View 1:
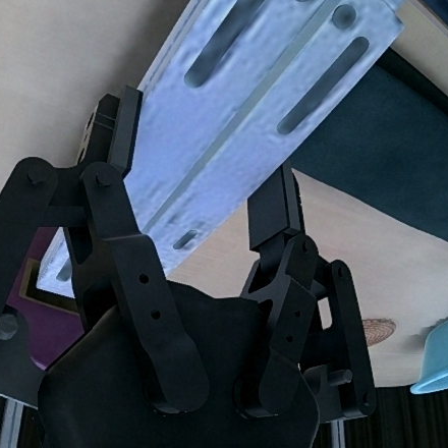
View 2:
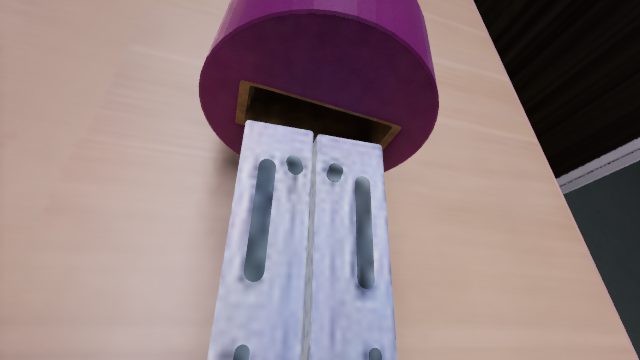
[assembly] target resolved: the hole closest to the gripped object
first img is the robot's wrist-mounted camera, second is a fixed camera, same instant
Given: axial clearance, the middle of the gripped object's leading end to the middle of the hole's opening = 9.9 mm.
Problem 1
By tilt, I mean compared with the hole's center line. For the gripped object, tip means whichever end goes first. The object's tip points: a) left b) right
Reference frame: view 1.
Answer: b
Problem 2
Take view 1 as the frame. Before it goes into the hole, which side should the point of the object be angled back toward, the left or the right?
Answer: It should be angled back toward the left.
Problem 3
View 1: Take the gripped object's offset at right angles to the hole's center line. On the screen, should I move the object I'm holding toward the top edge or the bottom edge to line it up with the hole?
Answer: bottom
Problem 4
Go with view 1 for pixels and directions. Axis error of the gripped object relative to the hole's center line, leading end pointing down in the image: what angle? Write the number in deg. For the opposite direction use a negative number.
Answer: 4
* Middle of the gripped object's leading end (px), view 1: (83, 287)
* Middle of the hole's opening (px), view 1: (76, 294)
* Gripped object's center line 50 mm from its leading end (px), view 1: (113, 250)
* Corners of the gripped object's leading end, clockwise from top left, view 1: (41, 261), (128, 286), (126, 312), (35, 288)
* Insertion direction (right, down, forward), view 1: [-0.53, 0.57, 0.63]
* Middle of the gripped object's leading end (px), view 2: (312, 143)
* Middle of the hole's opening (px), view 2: (317, 124)
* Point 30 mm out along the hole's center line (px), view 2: (311, 179)
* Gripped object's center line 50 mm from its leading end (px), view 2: (307, 253)
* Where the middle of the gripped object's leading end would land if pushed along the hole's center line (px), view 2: (314, 126)
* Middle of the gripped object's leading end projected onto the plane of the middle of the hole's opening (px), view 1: (78, 292)
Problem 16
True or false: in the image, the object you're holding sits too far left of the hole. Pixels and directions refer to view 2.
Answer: True
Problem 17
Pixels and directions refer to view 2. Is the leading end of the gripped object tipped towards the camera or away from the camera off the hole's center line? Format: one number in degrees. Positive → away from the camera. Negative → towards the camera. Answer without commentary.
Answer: -5
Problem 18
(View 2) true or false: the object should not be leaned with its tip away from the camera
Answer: false
